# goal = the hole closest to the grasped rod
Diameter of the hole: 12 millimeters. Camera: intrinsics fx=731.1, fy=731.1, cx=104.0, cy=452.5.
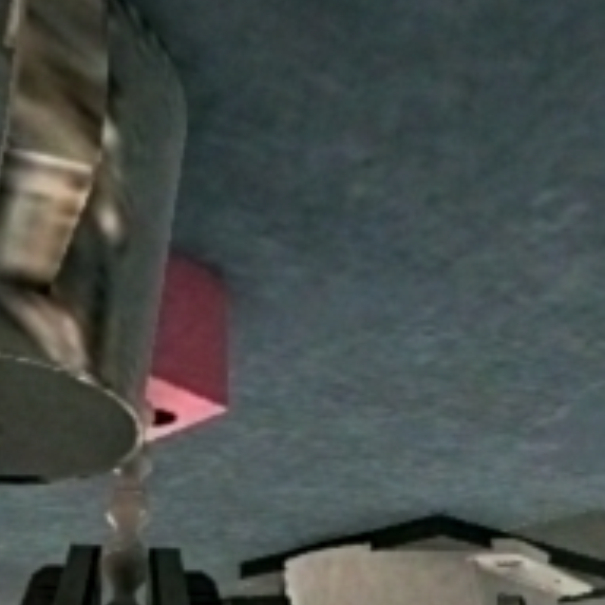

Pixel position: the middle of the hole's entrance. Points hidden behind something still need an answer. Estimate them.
(155, 418)
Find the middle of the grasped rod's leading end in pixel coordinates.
(134, 408)
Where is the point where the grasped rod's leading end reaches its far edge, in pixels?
(134, 421)
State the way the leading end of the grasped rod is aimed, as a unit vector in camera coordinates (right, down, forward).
[0.07, -0.77, 0.64]
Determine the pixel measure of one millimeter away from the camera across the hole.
1.4
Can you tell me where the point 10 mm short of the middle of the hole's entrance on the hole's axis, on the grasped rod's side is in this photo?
(154, 450)
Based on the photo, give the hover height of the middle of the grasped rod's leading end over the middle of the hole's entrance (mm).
2.0 mm
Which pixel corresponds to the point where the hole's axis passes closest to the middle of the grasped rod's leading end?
(155, 424)
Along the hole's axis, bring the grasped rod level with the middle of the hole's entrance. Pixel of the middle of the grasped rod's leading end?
(135, 401)
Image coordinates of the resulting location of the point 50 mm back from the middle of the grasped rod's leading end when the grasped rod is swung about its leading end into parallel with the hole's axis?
(129, 591)
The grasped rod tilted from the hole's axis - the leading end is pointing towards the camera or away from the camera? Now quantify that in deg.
away, 18.6°
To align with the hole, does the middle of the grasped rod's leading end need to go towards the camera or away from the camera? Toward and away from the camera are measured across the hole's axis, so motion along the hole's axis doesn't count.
away
